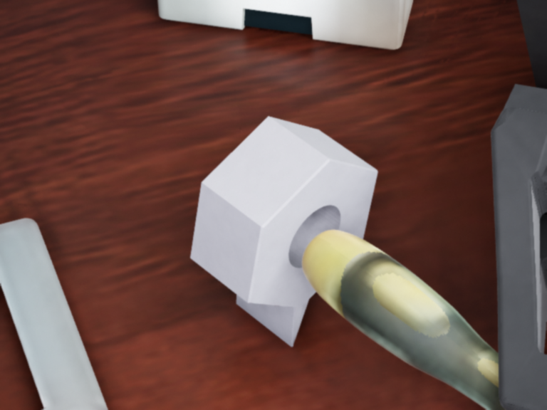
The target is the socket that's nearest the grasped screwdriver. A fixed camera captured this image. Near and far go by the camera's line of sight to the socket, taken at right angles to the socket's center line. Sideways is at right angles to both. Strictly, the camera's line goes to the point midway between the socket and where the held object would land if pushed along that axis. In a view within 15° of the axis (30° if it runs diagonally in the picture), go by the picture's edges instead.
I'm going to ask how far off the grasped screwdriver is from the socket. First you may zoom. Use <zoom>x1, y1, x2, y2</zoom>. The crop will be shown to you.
<zoom>220, 110, 520, 410</zoom>
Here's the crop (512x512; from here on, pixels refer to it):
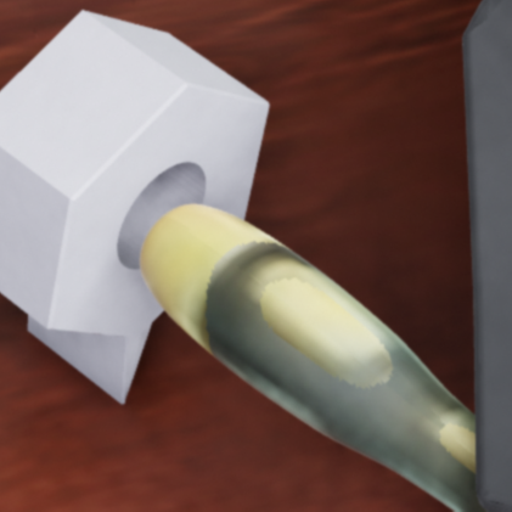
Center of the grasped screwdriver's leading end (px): x=164, y=236
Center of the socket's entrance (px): x=161, y=216
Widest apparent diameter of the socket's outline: 125 px
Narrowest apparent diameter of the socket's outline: 61 px
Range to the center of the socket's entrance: 49.3 cm
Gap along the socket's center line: 4.4 mm
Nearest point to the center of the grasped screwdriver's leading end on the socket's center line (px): x=181, y=230
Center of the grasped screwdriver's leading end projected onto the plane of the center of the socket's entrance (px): x=145, y=221
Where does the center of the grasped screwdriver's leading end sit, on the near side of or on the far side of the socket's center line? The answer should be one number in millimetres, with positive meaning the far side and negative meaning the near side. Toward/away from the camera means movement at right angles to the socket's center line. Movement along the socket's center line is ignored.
-3.4
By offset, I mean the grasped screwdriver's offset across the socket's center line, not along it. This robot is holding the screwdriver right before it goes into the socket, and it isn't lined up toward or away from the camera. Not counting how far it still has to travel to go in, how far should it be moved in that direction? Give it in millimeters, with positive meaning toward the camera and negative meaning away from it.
-3.4 mm
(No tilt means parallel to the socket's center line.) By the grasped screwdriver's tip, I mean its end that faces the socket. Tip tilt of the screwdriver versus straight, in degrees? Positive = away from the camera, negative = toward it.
+5.7°
